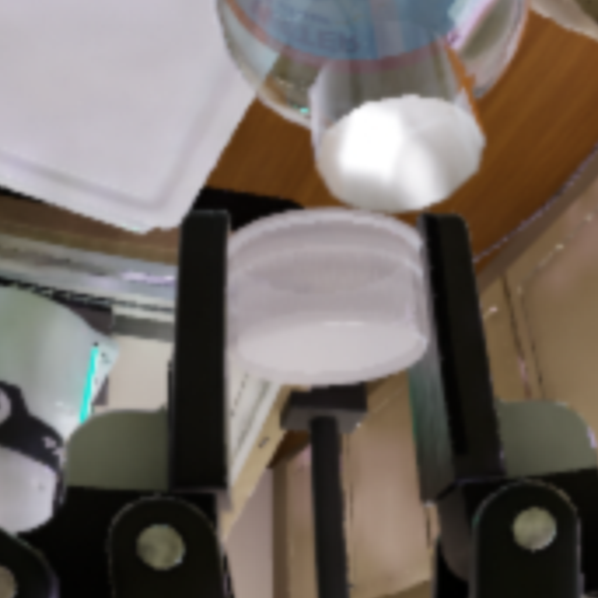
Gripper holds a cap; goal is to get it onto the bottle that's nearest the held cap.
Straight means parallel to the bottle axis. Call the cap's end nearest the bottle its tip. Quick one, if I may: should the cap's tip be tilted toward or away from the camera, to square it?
Away

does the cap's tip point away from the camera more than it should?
no

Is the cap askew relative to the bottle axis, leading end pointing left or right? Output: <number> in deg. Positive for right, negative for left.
0

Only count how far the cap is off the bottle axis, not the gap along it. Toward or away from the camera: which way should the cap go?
Toward the camera

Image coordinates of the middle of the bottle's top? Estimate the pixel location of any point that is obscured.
(401, 159)

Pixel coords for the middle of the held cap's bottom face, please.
(322, 258)

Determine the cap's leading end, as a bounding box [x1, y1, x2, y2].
[220, 207, 423, 299]

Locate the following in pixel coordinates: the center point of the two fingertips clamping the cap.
(320, 246)

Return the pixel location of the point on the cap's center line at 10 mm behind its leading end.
(326, 324)

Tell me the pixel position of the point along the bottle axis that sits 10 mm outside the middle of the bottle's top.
(409, 213)

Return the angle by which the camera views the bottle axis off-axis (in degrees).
47

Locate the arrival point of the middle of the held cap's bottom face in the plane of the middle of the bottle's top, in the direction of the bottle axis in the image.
(319, 198)
